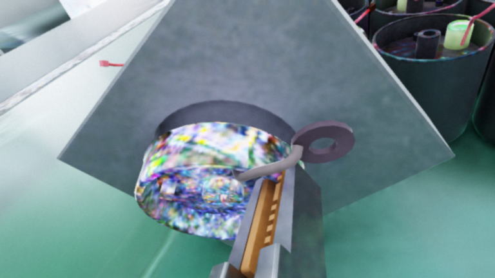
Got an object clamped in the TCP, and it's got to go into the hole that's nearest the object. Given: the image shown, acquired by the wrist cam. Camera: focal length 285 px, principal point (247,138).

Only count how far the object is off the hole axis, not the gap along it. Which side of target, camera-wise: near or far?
Near.
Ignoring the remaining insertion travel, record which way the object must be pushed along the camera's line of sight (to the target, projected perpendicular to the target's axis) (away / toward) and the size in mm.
Away, 1.6 mm
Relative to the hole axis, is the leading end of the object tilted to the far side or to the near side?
near side
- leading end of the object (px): (225,171)
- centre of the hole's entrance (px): (228,164)
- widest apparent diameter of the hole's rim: 155 px
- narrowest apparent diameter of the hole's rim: 107 px
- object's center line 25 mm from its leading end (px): (219,221)
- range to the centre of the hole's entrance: 14.3 cm
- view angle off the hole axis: 47°
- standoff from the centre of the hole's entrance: 6.4 mm
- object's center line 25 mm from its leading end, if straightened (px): (218,216)
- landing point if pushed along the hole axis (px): (226,161)
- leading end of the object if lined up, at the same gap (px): (226,173)
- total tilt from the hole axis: 9°
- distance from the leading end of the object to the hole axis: 1.7 mm
